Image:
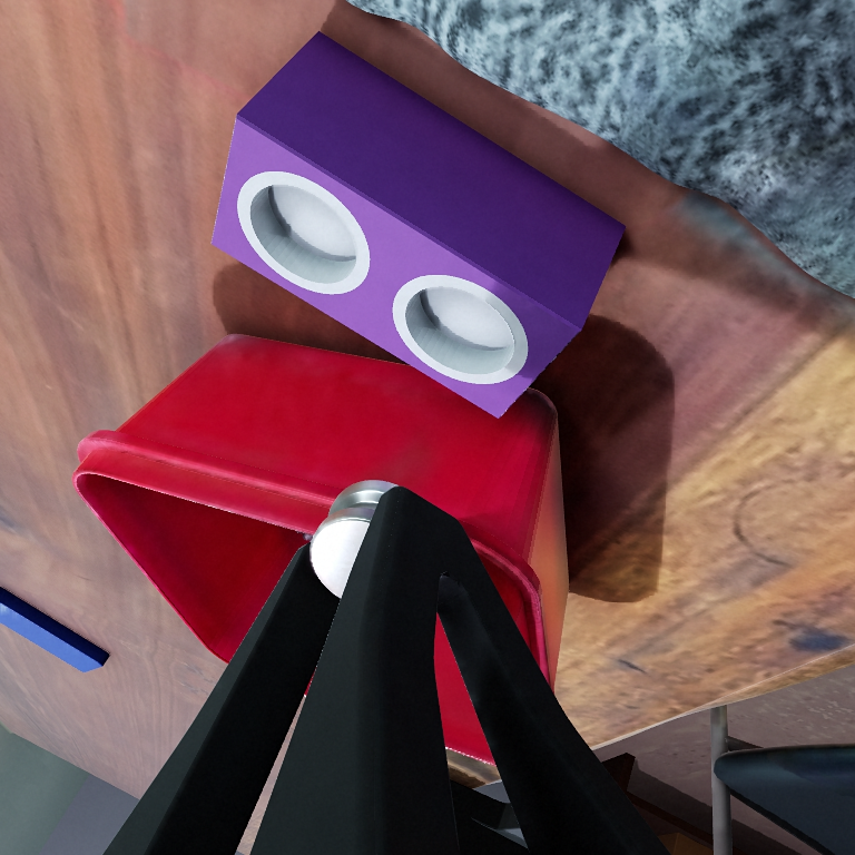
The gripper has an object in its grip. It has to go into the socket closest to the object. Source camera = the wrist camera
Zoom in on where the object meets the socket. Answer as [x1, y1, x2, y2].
[180, 240, 670, 730]
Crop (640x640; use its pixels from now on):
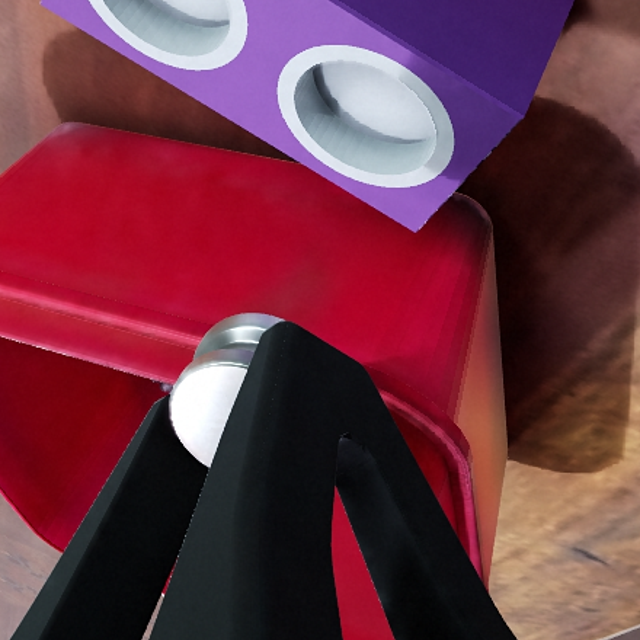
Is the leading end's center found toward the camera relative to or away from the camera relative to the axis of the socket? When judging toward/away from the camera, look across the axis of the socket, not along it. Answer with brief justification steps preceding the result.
Leading end at (264, 370), socket at (363, 120)
Gap along the axis ≈ 37.2 mm
Pushed straight in, it lands at (376, 158)
Its miss has a component of 27.8 px away from the camera
Scale that way ≈ 4.63 px/mm
Offset = 27.8 / 4.63 = 6.0 mm
Answer: Away
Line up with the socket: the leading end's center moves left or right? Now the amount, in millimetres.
Left, 4.0 mm
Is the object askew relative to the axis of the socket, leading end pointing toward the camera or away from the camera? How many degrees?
Away, 25°
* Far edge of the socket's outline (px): (342, 162)
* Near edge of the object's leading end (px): (291, 320)
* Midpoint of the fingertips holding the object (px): (257, 381)
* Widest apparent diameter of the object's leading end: 139 px
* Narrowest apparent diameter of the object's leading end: 109 px
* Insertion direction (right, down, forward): [0.39, -0.74, 0.55]
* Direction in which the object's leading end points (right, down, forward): [0.23, -0.46, 0.86]
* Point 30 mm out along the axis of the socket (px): (271, 288)
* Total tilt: 25°
